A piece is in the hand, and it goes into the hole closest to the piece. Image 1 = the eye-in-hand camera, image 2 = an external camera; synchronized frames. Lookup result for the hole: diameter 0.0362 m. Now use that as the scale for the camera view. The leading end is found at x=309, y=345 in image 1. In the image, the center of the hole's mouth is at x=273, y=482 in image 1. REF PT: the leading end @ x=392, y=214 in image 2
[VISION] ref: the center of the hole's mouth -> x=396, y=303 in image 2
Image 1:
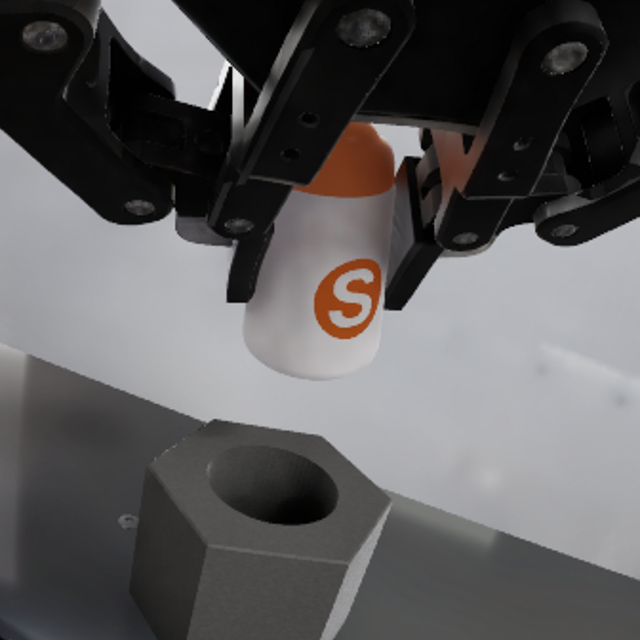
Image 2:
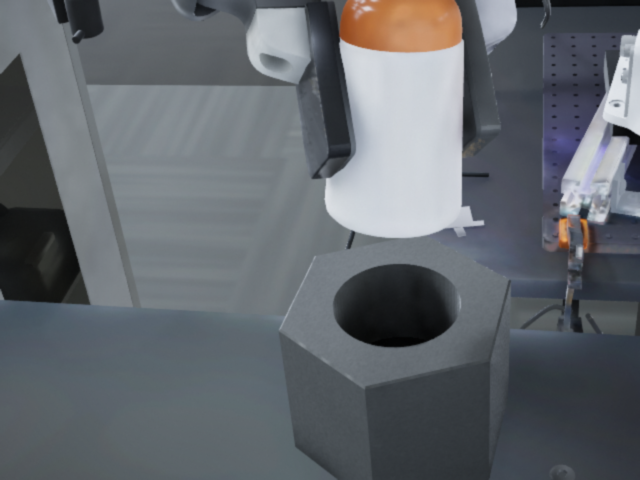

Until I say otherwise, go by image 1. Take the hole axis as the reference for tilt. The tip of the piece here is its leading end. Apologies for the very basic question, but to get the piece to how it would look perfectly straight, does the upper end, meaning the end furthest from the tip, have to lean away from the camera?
Yes
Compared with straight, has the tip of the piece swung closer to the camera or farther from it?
farther
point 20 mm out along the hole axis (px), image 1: x=290, y=418
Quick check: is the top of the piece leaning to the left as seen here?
Yes.
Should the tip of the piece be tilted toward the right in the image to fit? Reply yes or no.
no
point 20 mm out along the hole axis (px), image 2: x=393, y=247
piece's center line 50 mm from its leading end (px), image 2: x=401, y=20
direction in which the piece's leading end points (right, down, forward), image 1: [-0.03, 0.79, 0.61]
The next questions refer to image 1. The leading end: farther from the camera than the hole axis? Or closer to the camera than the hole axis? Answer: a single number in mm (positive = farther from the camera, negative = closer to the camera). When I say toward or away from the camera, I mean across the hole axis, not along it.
8.5
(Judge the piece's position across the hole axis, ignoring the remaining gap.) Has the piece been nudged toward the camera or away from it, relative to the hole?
Away from it
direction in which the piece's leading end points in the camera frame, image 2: [-0.01, 0.90, 0.43]
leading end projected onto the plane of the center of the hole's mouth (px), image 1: x=278, y=466
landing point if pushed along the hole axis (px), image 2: x=398, y=323
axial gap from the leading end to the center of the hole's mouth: 37.4 mm
